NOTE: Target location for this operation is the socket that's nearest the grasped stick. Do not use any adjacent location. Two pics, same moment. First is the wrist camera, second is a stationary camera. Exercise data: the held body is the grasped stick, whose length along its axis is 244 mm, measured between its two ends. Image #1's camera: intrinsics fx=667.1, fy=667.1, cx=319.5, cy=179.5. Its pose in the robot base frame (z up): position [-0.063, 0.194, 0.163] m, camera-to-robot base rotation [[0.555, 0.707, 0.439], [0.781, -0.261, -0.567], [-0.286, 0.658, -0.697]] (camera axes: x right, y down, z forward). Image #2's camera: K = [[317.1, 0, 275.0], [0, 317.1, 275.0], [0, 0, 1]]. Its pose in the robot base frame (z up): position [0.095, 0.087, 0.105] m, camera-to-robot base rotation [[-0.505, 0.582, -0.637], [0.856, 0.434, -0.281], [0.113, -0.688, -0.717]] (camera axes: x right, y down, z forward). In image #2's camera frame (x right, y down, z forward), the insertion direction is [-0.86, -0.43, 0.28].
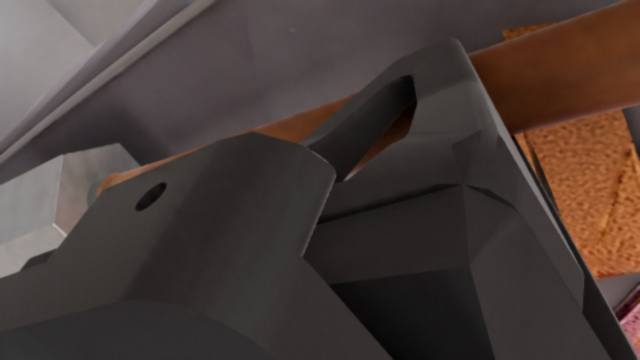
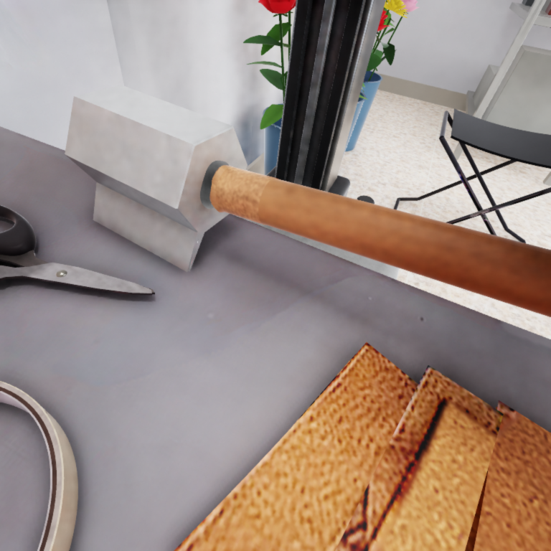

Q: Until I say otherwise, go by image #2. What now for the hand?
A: Tilt the grasped stick's back end 6° toward the bottom of the picture and 4° further from the camera, pivoting on its leading end. Then push it straight in.
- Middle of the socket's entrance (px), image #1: [113, 205]
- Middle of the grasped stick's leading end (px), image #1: [120, 203]
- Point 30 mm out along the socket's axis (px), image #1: [172, 181]
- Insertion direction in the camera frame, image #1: [-0.78, 0.26, 0.57]
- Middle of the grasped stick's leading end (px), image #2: [222, 187]
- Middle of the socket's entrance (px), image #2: [216, 184]
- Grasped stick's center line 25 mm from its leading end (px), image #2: [275, 203]
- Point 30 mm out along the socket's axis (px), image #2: [278, 211]
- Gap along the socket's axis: 3 mm
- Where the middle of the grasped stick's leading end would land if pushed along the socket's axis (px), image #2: [215, 184]
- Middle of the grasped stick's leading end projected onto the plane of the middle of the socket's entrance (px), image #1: [114, 205]
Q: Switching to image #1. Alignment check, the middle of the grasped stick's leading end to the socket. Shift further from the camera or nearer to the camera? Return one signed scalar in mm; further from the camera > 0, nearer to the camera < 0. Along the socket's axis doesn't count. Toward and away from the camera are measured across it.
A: 0
